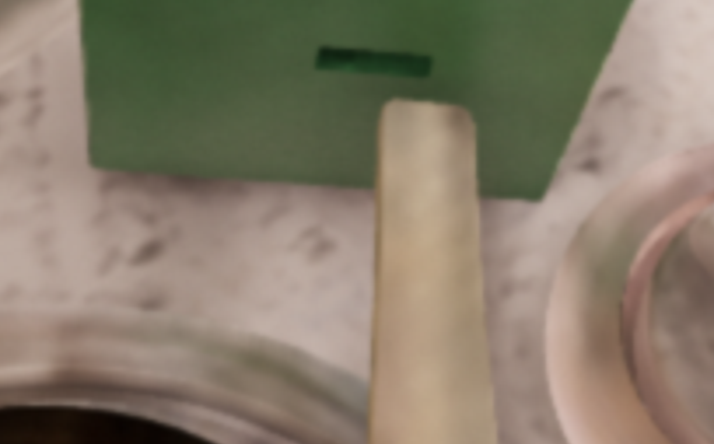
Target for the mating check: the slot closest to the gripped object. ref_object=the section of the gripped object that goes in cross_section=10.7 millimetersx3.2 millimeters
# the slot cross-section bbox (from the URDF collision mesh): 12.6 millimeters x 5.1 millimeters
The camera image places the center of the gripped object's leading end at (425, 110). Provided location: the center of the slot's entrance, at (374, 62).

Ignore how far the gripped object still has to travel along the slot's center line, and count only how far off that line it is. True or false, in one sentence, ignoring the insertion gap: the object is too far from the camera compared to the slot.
True, it is too far from the camera.
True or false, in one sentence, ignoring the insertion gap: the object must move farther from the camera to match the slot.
False, it must not move farther from the camera.
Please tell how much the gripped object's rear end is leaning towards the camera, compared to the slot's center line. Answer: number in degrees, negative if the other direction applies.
8
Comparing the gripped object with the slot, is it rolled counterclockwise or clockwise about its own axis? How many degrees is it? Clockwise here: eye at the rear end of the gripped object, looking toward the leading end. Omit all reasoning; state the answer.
1 deg clockwise
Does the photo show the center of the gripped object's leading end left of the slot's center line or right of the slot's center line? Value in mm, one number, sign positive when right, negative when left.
5.9
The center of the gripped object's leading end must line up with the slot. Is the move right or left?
left
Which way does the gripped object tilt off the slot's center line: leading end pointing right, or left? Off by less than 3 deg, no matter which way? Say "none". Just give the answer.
none
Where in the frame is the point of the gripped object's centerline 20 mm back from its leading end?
(423, 270)
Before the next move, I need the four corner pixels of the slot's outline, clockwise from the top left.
(318, 46), (434, 55), (428, 78), (314, 69)
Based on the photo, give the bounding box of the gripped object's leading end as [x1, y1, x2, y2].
[378, 98, 473, 122]
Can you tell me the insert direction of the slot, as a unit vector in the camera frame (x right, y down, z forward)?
[0.02, -0.82, 0.58]
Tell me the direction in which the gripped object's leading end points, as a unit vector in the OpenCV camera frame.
[0.01, -0.73, 0.68]
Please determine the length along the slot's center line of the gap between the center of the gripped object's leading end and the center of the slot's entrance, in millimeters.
2.2
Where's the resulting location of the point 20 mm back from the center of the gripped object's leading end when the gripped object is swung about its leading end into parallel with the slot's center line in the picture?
(422, 281)
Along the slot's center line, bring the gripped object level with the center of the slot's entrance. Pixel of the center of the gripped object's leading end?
(426, 93)
